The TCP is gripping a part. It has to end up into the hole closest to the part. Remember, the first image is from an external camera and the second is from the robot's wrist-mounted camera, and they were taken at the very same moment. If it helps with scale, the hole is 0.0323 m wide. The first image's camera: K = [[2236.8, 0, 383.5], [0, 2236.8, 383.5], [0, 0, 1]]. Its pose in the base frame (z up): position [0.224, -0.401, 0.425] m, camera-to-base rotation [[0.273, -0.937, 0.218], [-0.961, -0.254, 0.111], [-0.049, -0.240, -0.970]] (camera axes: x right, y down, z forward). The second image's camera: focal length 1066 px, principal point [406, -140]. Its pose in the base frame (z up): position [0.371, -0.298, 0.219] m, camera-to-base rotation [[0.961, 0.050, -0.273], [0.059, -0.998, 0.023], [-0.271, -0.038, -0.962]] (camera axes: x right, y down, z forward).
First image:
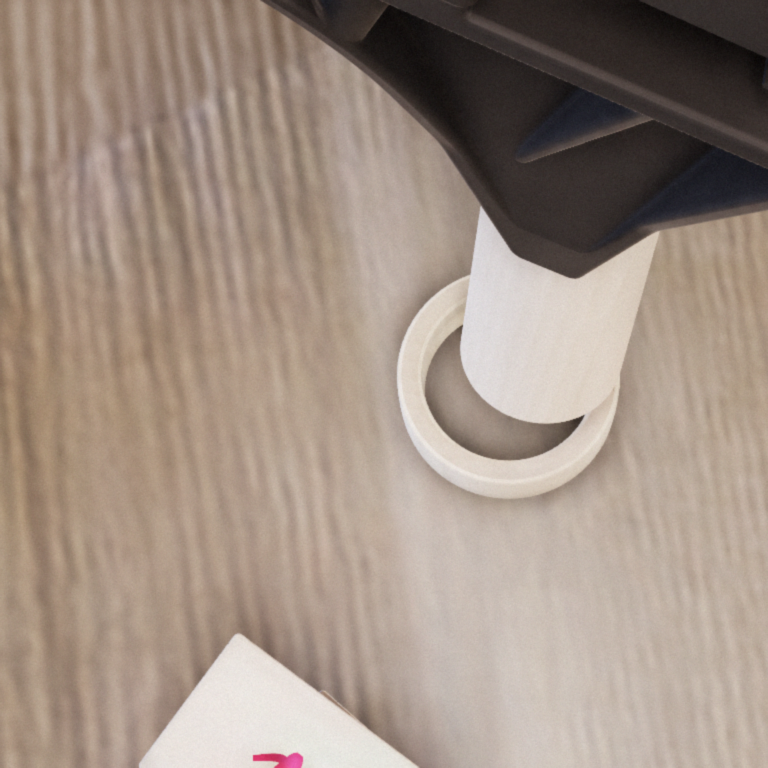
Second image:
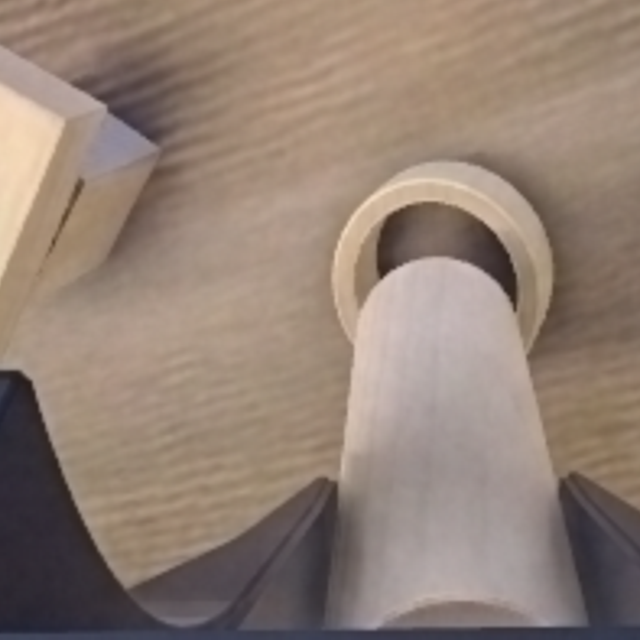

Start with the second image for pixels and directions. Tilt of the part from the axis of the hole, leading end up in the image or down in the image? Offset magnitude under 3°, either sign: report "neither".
neither
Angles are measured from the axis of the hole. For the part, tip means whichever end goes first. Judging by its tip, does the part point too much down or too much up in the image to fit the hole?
up
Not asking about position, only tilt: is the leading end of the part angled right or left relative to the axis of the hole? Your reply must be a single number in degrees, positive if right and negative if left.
-15
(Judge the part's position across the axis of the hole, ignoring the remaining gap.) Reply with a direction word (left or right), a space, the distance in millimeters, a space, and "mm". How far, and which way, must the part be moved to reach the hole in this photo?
left 3.1 mm
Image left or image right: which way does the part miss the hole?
Image right
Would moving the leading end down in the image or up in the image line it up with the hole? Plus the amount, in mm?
Up, 5.6 mm
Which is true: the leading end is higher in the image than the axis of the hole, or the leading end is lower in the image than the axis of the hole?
Lower
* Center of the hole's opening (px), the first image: [507, 374]
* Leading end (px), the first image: [541, 351]
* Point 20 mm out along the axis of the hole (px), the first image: [508, 347]
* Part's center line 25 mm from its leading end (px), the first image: [556, 281]
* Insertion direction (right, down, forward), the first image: [0.05, 0.24, 0.97]
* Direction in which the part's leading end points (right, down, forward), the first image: [-0.05, 0.48, 0.88]
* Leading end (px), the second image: [437, 338]
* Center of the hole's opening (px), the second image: [433, 288]
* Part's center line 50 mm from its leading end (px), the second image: [446, 501]
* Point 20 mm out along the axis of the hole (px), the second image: [405, 328]
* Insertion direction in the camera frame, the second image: [0.27, 0.04, 0.96]
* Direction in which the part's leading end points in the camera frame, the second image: [0.00, 0.00, 1.00]
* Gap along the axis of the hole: 9.4 mm
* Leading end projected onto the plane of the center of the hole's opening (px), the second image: [449, 319]
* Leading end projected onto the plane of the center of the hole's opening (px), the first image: [540, 364]
